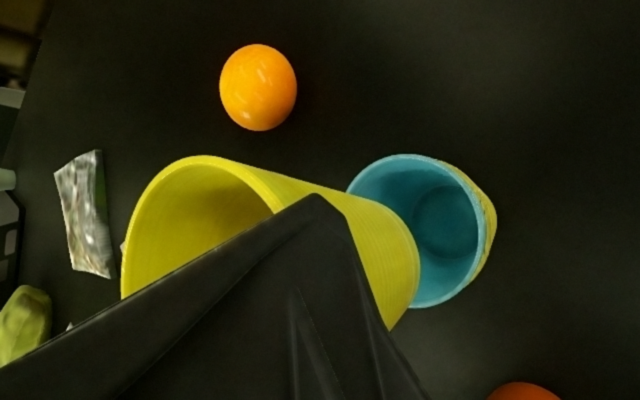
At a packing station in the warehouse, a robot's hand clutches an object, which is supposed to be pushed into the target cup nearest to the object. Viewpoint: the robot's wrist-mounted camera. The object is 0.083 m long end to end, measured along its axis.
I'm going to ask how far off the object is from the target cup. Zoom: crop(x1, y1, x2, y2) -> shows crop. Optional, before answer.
crop(270, 60, 560, 350)
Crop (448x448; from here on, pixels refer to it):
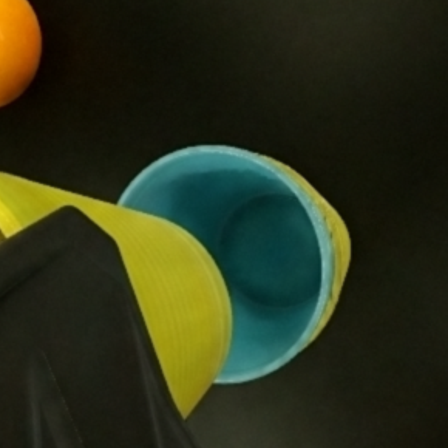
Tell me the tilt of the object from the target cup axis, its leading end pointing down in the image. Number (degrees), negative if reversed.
0
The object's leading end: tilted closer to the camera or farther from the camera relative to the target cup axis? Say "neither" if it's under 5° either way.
neither
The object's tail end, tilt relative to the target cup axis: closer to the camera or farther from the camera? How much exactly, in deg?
0°
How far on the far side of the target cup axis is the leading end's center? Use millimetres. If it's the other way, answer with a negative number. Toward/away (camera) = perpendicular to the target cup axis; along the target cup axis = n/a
7.0
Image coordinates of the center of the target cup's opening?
[203, 264]
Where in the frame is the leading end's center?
[139, 310]
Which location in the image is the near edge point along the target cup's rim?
[317, 234]
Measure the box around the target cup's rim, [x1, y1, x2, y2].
[110, 153, 320, 376]
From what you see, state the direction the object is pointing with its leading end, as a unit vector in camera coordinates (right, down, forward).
[0.59, -0.01, 0.81]
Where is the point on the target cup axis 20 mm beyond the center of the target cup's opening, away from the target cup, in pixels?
[176, 269]
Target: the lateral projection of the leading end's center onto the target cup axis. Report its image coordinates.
[152, 273]
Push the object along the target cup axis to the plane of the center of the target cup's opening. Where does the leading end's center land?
[191, 295]
